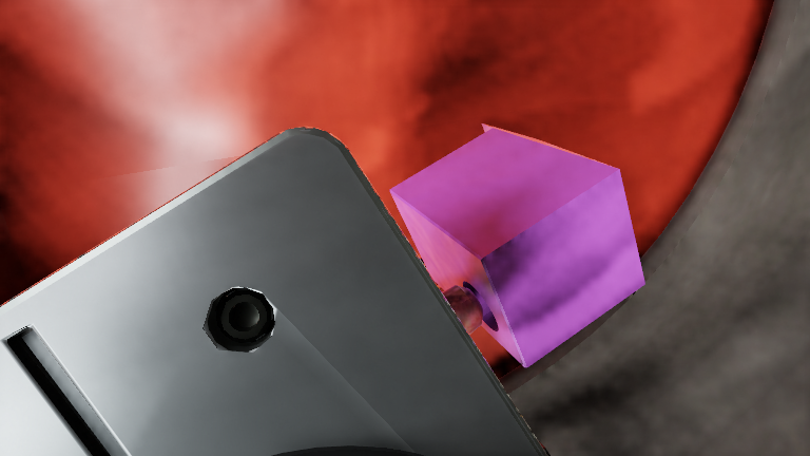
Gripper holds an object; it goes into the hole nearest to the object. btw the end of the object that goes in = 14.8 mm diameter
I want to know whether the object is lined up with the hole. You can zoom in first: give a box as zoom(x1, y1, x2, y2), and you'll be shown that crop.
zoom(410, 220, 550, 360)
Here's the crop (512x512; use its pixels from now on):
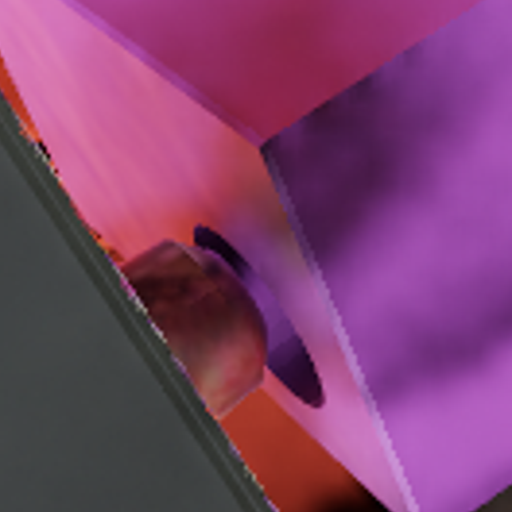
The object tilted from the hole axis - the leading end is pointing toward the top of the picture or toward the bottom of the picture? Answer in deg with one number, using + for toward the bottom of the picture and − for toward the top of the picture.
0
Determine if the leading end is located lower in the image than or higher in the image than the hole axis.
Higher
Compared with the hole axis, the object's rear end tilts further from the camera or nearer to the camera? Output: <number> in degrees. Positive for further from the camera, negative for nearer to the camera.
+1
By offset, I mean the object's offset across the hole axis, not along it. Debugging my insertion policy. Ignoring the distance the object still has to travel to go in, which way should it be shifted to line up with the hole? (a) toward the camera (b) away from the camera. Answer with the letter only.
b
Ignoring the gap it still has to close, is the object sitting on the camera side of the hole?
Yes
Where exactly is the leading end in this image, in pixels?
[244, 290]
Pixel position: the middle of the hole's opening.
[257, 316]
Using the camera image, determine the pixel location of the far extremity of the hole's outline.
[237, 328]
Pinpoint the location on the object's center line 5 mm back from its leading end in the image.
[191, 325]
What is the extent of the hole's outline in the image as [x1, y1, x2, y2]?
[193, 224, 324, 409]
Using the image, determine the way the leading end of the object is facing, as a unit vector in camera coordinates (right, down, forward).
[0.84, -0.52, 0.16]
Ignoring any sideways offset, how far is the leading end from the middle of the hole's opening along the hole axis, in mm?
0.1 mm
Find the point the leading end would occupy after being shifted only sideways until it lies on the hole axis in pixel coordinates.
[255, 317]
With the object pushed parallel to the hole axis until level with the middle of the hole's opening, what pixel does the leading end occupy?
[246, 289]
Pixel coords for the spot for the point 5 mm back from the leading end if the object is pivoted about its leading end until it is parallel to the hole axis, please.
[191, 325]
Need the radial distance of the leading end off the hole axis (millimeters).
3.1 mm
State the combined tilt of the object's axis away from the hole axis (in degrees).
1°
